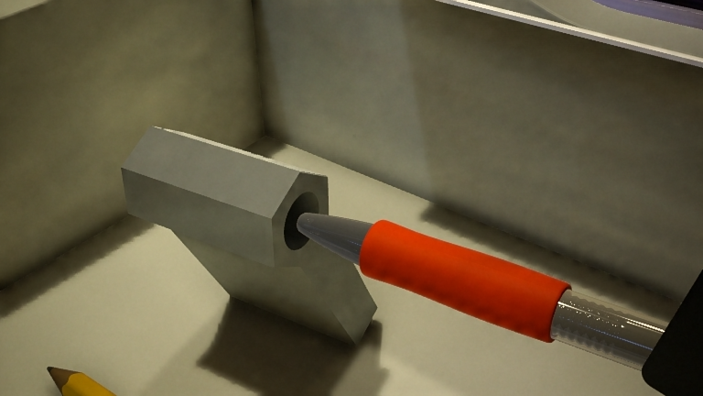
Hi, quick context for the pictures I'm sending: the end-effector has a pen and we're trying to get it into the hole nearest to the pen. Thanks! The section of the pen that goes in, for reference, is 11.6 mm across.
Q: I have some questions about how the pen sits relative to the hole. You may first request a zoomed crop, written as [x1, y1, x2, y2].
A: [230, 50, 490, 310]
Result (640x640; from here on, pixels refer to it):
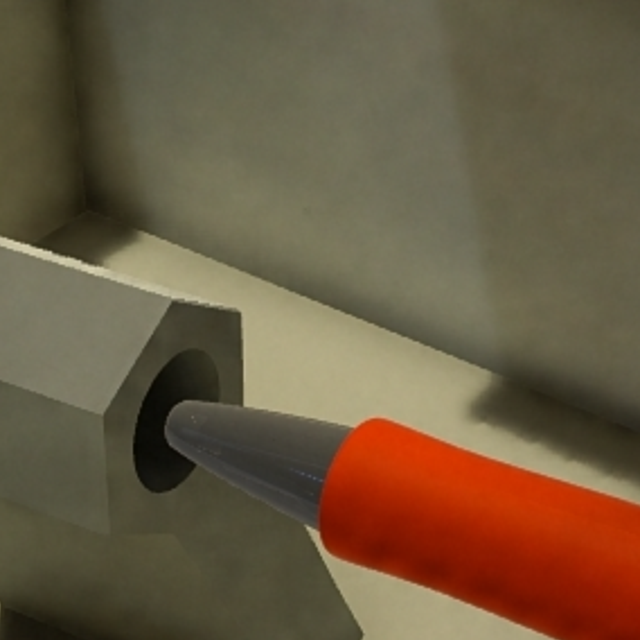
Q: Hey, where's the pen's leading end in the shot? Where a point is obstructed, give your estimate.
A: (176, 422)
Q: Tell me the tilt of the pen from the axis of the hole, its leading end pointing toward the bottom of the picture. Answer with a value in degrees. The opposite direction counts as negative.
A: -1
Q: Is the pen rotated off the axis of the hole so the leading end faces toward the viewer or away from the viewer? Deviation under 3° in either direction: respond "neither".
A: neither
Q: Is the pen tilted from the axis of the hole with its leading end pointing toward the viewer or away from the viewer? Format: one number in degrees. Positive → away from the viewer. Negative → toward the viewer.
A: -1
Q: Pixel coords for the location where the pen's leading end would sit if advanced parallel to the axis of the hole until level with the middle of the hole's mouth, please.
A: (149, 413)
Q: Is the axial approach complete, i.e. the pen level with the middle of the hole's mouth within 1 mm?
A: no
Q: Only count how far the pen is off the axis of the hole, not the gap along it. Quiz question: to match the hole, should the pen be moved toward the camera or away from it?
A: Away from it
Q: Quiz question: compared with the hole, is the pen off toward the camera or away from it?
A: Toward it
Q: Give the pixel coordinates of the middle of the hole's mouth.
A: (177, 421)
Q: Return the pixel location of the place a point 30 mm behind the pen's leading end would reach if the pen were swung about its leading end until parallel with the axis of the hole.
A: (497, 531)
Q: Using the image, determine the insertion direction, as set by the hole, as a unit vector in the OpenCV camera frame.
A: [-0.84, -0.26, 0.47]
